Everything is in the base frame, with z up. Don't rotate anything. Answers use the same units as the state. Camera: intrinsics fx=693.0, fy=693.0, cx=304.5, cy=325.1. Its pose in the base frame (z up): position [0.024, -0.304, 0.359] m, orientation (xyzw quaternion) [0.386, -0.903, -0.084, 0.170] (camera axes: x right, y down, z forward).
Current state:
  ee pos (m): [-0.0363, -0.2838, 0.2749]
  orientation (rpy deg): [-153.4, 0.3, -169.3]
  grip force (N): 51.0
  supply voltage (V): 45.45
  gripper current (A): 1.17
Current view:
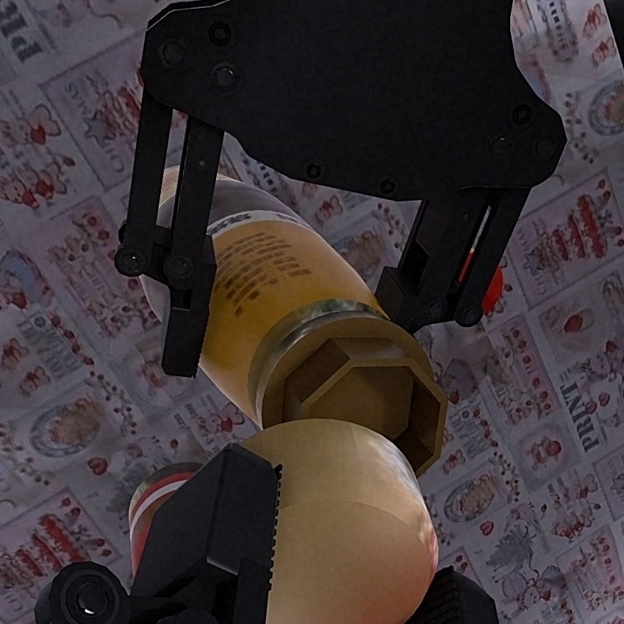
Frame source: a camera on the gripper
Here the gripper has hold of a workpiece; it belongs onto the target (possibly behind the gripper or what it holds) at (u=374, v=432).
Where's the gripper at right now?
[-0.0363, -0.2838, 0.2749]

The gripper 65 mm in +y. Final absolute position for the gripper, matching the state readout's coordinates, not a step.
[-0.0363, -0.2188, 0.2749]
